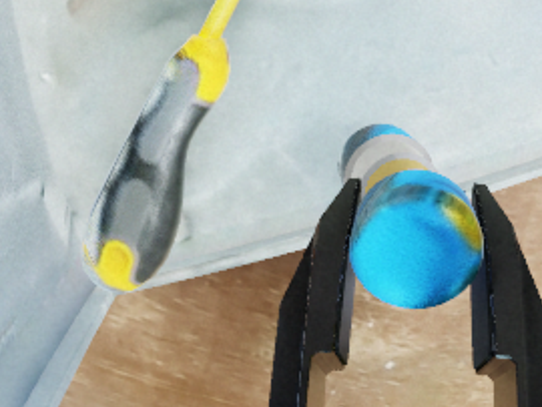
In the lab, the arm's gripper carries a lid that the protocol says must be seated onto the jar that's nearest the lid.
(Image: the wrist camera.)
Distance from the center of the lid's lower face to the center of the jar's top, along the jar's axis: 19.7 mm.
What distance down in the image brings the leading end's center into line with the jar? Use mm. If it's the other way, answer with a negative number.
-2.9

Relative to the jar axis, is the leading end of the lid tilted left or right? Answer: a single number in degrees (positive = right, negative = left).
13.5

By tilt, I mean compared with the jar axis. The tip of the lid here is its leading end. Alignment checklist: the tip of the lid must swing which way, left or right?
left
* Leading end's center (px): (415,226)
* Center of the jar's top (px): (401,194)
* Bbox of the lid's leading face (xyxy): [355, 169, 475, 278]
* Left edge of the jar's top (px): (357,197)
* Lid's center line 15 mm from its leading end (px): (416,248)
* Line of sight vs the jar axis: 22.3 deg
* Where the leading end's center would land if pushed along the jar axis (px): (399,203)
